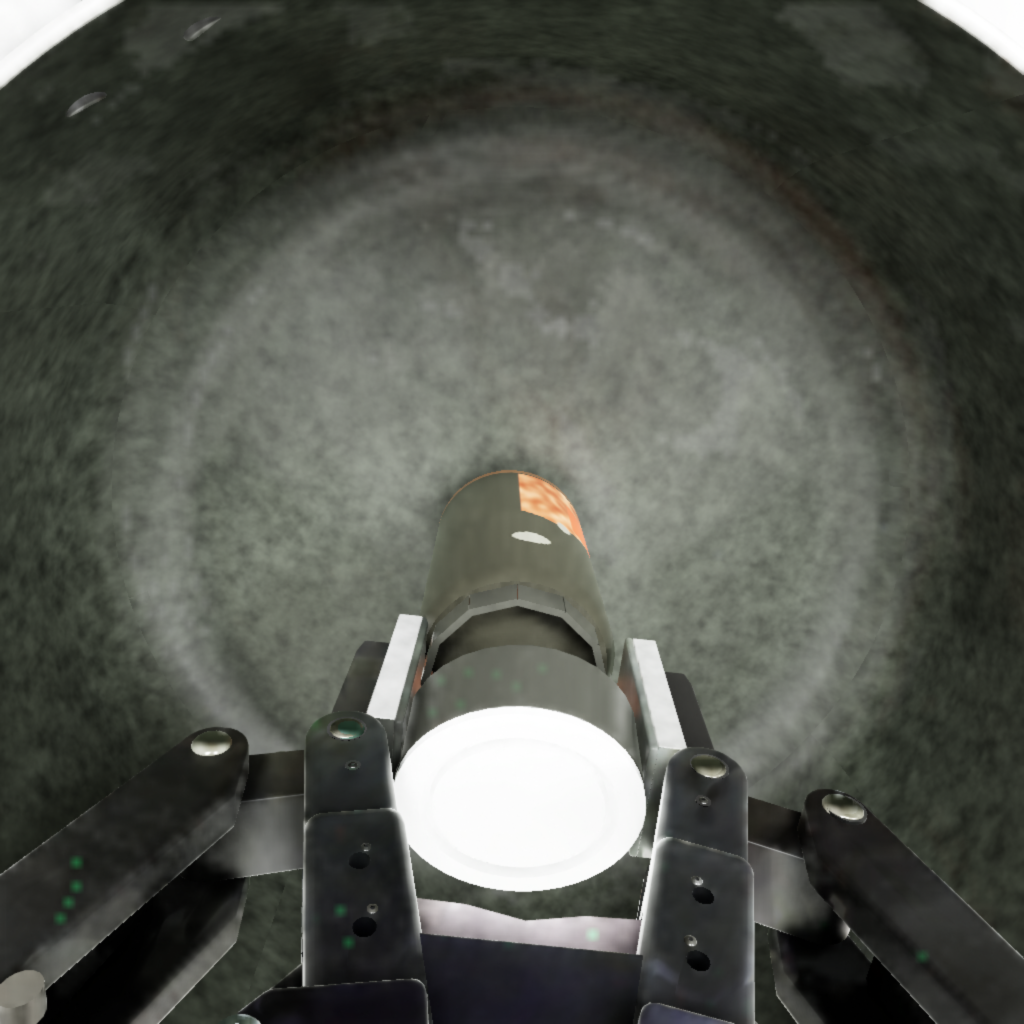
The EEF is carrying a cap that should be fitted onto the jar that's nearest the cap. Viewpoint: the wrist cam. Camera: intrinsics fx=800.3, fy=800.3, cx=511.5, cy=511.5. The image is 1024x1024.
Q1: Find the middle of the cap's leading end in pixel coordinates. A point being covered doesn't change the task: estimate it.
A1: [520, 735]
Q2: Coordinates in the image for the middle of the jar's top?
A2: [514, 684]
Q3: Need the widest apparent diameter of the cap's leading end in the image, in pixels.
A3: 229 px
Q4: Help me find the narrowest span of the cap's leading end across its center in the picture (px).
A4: 170 px
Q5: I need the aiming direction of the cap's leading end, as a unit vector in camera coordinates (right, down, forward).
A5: [0.03, -0.48, 0.87]
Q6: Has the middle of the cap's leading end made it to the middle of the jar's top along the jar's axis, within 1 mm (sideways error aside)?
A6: No
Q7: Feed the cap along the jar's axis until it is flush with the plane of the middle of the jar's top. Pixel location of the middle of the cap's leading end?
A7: [519, 704]
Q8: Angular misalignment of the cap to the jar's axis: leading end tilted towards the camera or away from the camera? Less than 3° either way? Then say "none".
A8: Towards
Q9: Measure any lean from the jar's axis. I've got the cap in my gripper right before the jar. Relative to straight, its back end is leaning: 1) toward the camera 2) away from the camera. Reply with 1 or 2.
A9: 2
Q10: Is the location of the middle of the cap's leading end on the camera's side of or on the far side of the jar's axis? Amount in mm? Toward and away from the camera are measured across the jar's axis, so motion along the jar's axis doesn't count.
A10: Far side, 4.3 mm
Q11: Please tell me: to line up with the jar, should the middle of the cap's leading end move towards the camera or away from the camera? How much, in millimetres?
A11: Towards, 4.3 mm
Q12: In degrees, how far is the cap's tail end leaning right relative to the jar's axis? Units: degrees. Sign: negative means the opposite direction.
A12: -3
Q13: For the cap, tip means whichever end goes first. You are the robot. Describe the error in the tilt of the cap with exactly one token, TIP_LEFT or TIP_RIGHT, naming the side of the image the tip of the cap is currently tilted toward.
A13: TIP_RIGHT
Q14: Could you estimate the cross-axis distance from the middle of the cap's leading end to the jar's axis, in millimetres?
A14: 4.3 mm
